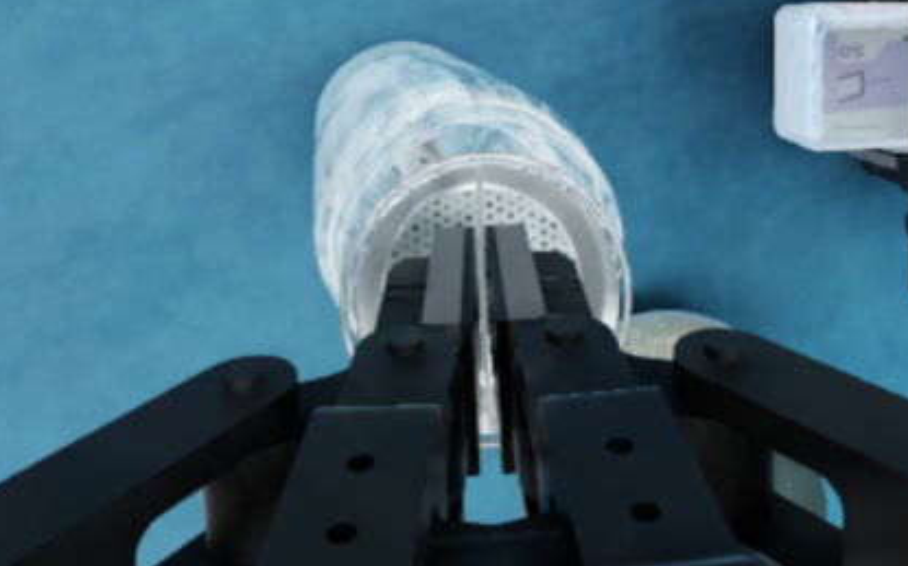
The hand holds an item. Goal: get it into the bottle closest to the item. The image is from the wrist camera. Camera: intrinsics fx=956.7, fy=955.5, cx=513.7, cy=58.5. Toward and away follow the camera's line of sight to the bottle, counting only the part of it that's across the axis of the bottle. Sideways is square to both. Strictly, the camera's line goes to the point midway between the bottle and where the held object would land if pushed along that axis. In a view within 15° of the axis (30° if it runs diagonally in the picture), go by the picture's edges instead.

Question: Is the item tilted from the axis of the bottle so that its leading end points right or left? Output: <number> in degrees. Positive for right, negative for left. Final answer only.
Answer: 1
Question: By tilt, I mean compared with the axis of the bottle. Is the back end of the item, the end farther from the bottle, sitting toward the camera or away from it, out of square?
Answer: Toward the camera
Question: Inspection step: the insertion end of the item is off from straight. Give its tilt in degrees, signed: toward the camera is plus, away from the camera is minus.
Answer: -10°
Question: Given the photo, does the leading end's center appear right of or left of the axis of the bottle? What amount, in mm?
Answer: left, 3.0 mm
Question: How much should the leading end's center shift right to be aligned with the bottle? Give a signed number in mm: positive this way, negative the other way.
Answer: 3.0
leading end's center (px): (482, 285)
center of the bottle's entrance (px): (484, 257)
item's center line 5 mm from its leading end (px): (484, 289)
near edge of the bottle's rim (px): (417, 144)
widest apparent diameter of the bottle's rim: 269 px
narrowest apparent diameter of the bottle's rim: 252 px
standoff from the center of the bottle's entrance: 12.8 mm
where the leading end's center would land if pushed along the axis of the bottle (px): (471, 265)
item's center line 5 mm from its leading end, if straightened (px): (487, 293)
